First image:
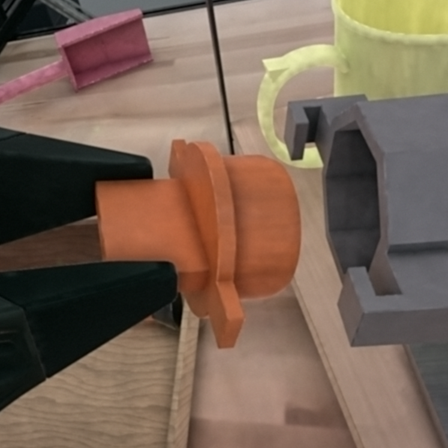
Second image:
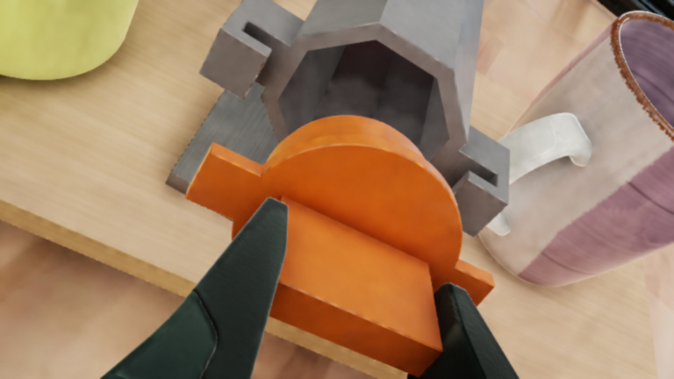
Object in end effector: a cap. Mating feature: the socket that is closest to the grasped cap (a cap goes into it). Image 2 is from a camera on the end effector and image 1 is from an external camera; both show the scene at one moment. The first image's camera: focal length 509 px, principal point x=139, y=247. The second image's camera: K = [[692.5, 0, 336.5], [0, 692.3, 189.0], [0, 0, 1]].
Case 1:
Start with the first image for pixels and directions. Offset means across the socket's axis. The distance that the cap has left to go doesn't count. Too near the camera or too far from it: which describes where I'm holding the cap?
Too far from it.
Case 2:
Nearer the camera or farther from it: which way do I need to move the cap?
Nearer the camera.
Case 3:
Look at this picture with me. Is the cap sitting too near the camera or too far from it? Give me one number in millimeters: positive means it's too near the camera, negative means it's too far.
-1.3 mm
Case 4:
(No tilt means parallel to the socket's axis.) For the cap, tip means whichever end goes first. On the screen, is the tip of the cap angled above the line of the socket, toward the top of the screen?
No
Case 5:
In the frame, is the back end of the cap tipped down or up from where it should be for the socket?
up
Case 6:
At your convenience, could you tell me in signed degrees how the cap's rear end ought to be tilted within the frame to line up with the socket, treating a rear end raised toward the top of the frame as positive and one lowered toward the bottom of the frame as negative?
-2°
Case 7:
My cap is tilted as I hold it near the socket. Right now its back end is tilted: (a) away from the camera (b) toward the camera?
b
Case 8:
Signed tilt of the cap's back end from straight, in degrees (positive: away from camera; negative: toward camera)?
-13°
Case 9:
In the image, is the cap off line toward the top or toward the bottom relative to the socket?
Toward the bottom
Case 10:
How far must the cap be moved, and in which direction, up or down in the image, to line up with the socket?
4.6 mm up
